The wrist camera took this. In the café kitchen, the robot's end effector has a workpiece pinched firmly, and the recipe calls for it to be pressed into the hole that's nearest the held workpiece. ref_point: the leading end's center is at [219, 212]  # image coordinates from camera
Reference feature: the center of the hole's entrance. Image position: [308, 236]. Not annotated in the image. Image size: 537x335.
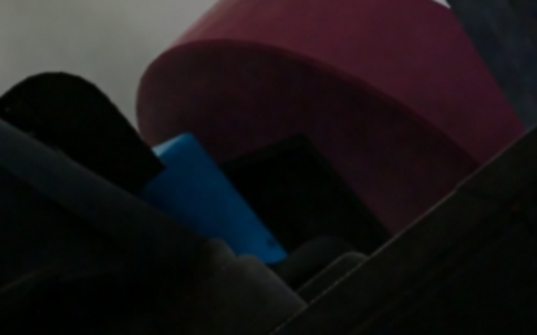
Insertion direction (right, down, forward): [0.62, -0.68, 0.40]
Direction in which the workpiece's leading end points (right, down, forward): [0.72, -0.64, 0.27]
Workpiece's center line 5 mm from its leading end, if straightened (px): [208, 225]
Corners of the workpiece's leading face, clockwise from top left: [142, 152], [190, 129], [318, 290], [240, 272]
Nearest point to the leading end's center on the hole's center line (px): [288, 263]
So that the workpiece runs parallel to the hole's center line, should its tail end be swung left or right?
Right
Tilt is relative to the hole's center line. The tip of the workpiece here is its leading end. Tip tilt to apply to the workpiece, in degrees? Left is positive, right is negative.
+7°
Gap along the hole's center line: 0.0102 m
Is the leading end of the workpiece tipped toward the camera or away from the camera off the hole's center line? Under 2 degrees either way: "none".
Toward
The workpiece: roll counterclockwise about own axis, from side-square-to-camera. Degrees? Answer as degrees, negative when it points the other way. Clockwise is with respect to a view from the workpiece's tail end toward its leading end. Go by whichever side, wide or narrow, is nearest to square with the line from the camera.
-13
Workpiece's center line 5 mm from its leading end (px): [206, 224]
